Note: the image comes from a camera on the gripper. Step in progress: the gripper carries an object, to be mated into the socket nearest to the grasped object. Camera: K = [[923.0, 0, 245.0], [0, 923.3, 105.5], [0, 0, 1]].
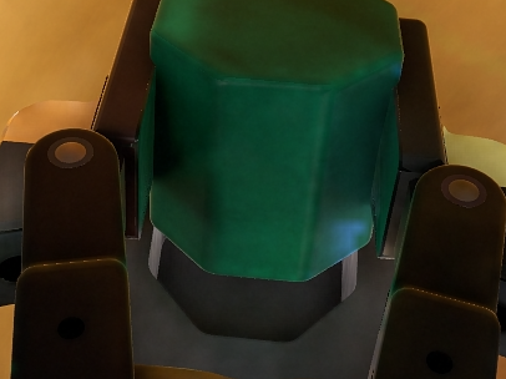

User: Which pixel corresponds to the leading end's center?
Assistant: [261, 205]
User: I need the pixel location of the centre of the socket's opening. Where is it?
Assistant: [255, 239]
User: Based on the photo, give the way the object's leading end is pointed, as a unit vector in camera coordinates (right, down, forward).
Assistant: [-0.06, 0.83, 0.56]
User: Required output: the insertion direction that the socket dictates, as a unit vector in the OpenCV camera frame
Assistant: [-0.05, 0.54, 0.84]
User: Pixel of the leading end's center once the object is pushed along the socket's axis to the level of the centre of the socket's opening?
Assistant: [257, 238]
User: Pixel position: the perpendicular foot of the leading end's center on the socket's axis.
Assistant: [259, 205]
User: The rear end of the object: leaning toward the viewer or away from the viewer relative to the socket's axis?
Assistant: away
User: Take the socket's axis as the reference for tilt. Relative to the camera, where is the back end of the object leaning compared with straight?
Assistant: Away from the camera
